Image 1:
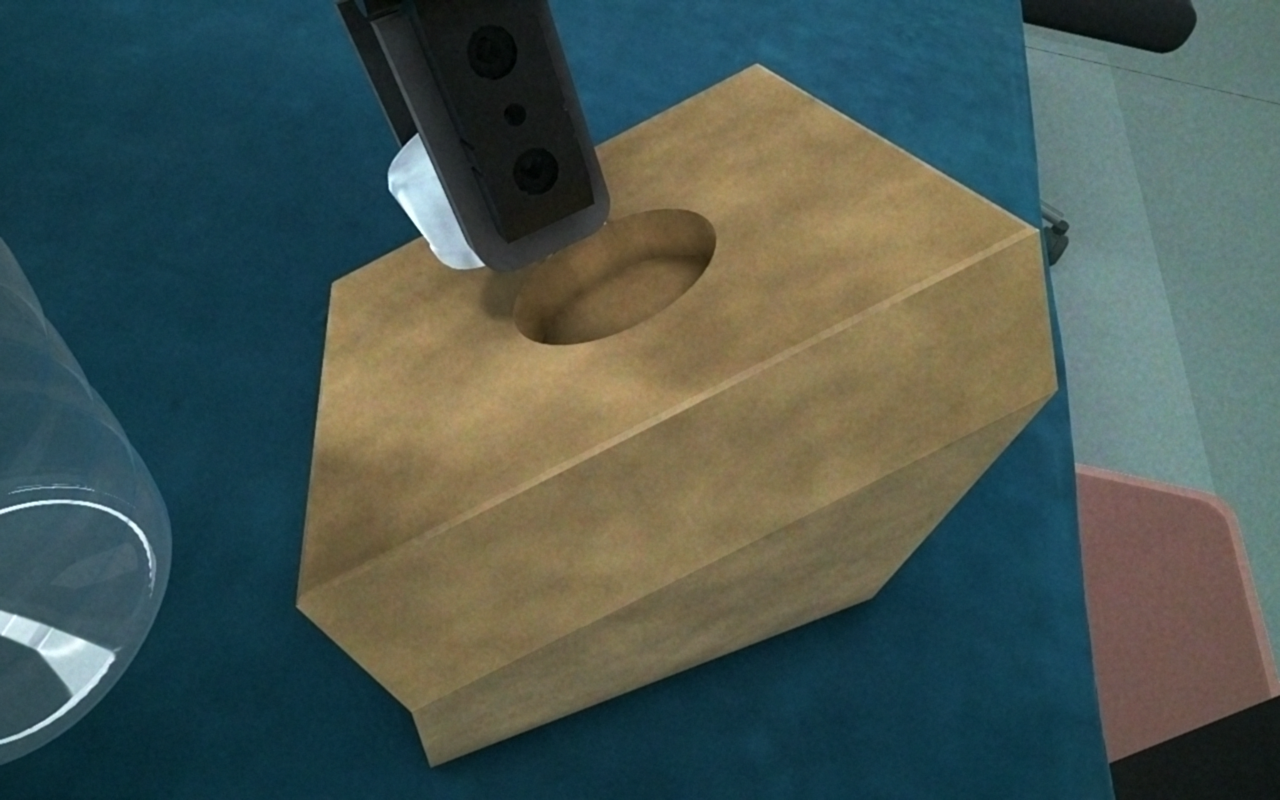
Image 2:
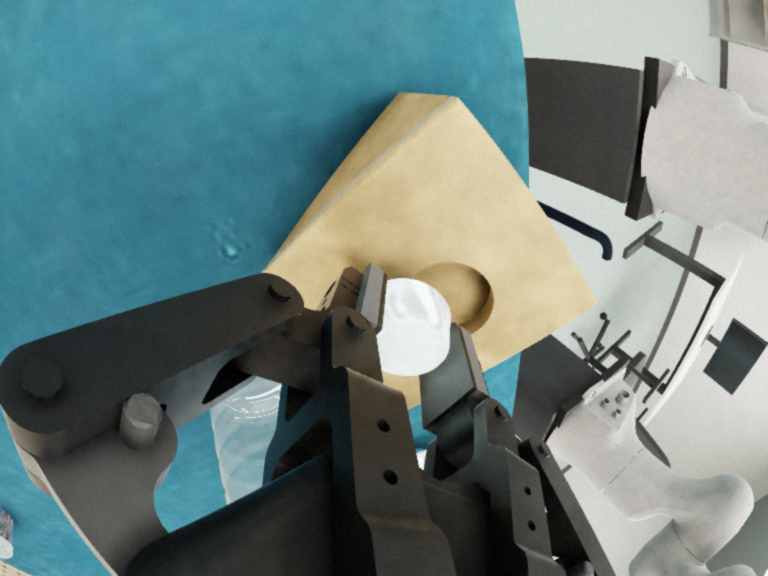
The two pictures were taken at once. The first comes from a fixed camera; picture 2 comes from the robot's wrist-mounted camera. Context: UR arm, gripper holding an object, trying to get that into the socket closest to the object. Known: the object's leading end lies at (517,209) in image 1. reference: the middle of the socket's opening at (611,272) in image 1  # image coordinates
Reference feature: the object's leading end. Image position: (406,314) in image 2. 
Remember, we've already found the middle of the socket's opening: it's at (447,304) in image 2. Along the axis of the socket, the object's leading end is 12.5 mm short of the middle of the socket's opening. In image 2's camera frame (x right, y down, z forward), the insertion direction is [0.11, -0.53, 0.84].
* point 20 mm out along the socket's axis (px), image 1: (560,169)
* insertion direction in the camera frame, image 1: [0.38, 0.71, 0.59]
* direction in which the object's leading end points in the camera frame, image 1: [0.46, 0.67, 0.59]
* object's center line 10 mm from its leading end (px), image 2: (402,333)
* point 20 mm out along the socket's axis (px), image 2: (449,336)
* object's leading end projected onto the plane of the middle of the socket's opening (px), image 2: (408,295)
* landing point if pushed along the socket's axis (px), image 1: (549,267)
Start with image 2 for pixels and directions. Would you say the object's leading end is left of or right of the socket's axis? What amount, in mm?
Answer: 15 mm left
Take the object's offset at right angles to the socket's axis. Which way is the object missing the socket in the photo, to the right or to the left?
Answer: It's missing it to the left.
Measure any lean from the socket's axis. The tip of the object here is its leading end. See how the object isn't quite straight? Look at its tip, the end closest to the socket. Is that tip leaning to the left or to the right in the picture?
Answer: Right
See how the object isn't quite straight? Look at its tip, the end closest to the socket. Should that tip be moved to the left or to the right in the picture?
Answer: Left
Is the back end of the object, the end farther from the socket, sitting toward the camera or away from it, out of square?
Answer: Away from it
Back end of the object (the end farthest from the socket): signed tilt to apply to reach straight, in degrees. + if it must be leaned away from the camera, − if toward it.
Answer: -3°
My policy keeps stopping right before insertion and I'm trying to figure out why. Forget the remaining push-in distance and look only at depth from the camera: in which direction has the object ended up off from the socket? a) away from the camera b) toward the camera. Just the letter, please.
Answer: b
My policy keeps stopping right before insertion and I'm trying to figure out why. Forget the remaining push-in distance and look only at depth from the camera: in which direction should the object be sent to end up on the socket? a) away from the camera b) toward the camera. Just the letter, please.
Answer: a
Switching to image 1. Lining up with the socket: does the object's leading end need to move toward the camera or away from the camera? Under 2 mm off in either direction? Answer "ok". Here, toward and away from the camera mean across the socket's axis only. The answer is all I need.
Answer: toward
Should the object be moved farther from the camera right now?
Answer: No
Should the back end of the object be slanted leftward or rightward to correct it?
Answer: It should be slanted rightward.
